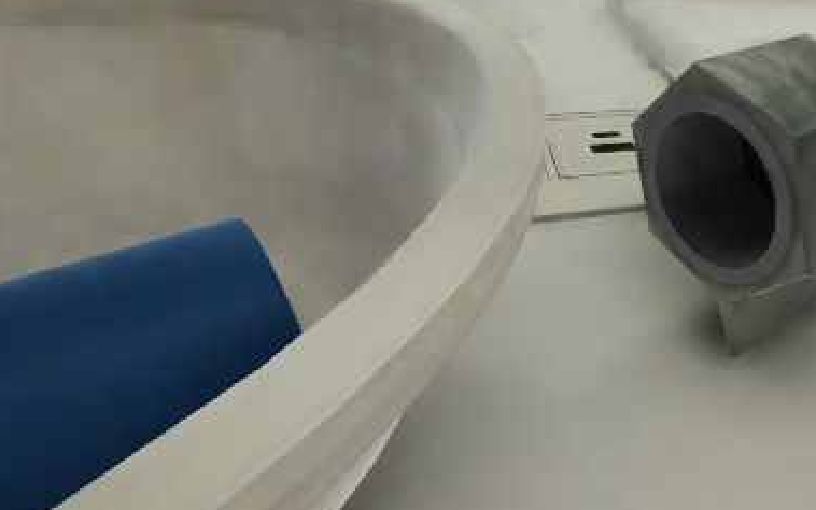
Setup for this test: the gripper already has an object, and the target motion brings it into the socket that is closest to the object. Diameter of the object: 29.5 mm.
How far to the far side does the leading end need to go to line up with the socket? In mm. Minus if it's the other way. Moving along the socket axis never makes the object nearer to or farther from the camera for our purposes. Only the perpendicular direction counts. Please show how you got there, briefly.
Leading end at [287, 328], socket at [709, 192]
Gap along the axis ≈ 67.8 mm
Pushed straight in, it lands at [685, 168]
Its miss has a component of 12.7 px to the far side
Scale that way ≈ 3.42 px/mm
Offset = 12.7 / 3.42 = 3.7 mm
So: -3.7

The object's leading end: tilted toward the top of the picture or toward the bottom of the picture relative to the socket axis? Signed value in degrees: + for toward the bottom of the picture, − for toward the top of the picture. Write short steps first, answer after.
Leading end at [287, 328]
20 mm back along its center line: [64, 416]
If it were straight, that would be at [65, 417]
The difference has a component of 1.1 px toward the top of the picture
At about 9.9 px/mm, that's 1.1 / 9.9 = 0.1 mm
Its rear end leans asin(0.1 / 20) = 0° that way
So: 0

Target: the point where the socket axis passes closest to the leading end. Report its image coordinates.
[309, 372]

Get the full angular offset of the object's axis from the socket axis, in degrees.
1 degree
